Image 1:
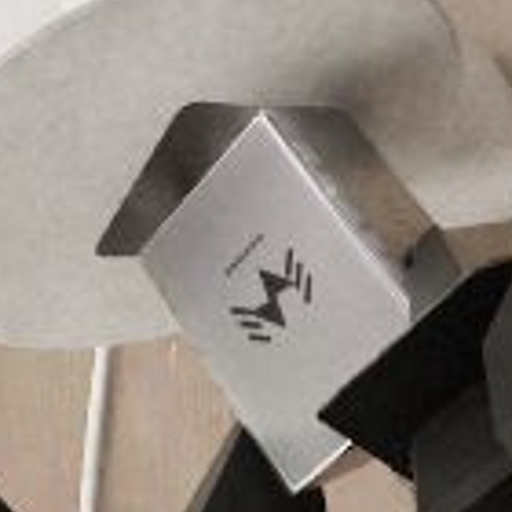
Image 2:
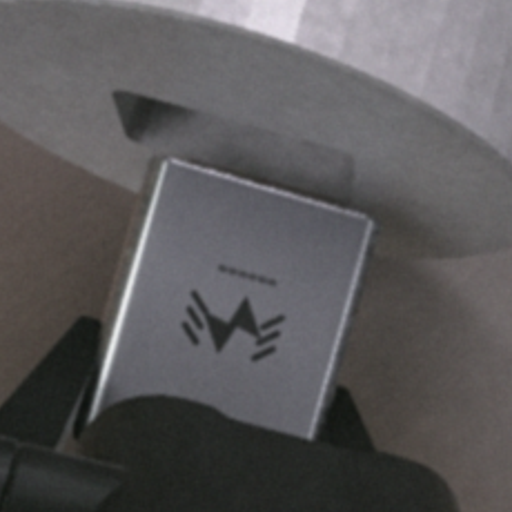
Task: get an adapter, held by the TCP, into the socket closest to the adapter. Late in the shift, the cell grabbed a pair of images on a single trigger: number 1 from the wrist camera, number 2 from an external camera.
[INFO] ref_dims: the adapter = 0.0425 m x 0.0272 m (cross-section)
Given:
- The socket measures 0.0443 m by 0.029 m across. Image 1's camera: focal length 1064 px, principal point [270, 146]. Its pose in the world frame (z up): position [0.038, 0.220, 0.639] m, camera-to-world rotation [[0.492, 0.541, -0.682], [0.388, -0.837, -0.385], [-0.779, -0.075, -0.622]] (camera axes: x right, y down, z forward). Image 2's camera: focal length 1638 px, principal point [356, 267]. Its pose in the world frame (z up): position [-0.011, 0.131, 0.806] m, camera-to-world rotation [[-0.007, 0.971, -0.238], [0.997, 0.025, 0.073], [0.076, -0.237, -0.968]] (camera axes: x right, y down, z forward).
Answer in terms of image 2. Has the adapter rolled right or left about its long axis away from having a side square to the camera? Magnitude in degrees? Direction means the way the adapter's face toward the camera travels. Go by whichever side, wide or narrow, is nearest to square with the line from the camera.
right, 6 degrees
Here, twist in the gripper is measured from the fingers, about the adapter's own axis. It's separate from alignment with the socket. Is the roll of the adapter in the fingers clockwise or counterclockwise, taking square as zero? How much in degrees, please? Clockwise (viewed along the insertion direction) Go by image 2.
counterclockwise, 1 degree
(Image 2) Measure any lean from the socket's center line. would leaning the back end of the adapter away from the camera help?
no
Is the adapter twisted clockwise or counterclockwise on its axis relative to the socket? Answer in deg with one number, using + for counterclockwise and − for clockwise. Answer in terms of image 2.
-12
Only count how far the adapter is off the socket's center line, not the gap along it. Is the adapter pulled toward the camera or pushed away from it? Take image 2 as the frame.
pushed
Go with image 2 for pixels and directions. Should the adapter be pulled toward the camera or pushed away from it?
pulled
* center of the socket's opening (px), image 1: [200, 185]
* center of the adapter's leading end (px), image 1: [240, 182]
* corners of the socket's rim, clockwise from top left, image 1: [183, 99], [316, 110], [213, 255], [88, 258]
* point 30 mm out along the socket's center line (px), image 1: [257, 316]
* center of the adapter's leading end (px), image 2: [264, 187]
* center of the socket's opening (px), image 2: [235, 147]
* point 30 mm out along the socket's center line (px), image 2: [187, 302]
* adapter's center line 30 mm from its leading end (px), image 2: [218, 345]
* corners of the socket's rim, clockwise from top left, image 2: [109, 86], [355, 154], [351, 202], [127, 140]
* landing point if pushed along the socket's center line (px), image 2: [271, 163]
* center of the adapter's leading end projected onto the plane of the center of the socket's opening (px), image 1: [231, 163]
